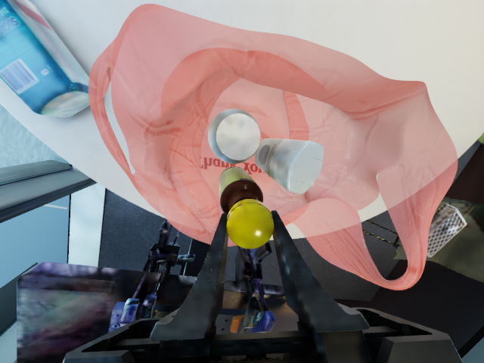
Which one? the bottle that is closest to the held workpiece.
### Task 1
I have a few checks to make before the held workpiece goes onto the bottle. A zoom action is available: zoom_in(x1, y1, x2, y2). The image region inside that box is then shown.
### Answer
zoom_in(210, 180, 310, 280)
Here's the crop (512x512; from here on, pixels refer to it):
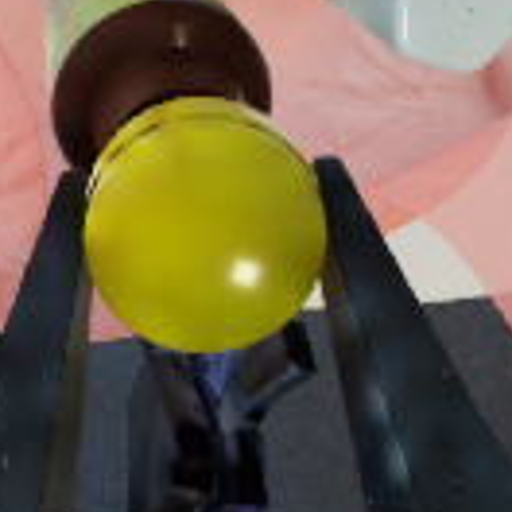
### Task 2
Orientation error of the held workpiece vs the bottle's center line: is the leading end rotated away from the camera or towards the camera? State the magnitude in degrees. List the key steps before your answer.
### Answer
Leading end at (200, 205)
10 mm back along its center line: (204, 230)
If it were straight, that would be at (213, 238)
The difference has a component of 9.3 px towards the camera
At about 5.19 px/mm, that's 9.3 / 5.19 = 1.8 mm
Its tail end leans asin(1.8 / 10) = 10° that way, so its leading end points away from the camera
Final answer: 10 deg away
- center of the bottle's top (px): (186, 164)
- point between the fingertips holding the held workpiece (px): (188, 172)
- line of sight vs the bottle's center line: 31 deg
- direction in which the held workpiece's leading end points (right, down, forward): [-0.01, -0.16, 0.99]
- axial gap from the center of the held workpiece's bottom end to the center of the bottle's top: 10.5 mm
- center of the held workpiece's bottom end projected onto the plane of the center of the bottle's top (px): (189, 175)
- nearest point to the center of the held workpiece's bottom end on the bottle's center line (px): (198, 193)
